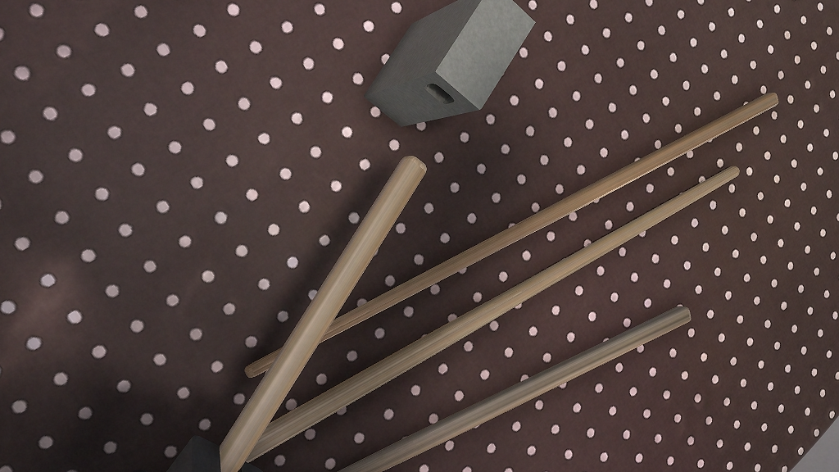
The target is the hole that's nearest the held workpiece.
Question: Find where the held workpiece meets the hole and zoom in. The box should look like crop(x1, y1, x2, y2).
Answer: crop(310, 50, 570, 310)
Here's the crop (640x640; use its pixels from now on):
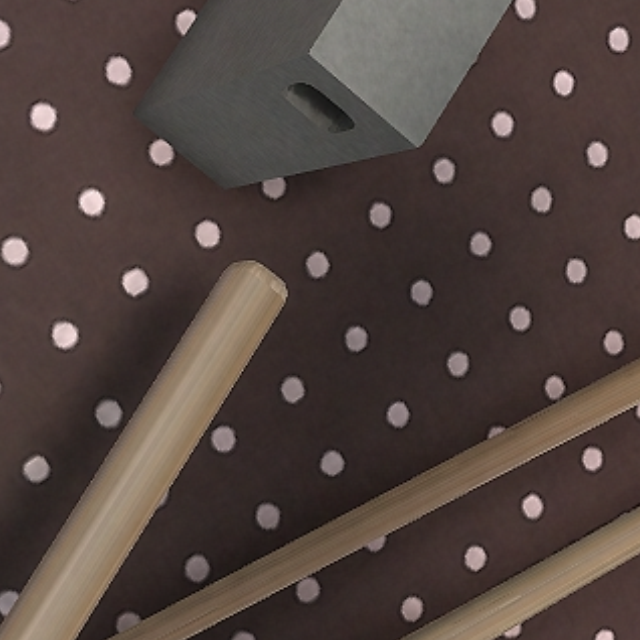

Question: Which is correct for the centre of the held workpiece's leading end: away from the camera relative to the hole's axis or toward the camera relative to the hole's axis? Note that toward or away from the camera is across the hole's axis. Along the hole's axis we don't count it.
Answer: toward
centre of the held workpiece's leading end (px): [263, 271]
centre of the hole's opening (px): [318, 108]
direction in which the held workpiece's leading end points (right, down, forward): [0.51, -0.84, 0.20]
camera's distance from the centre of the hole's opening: 21.3 cm
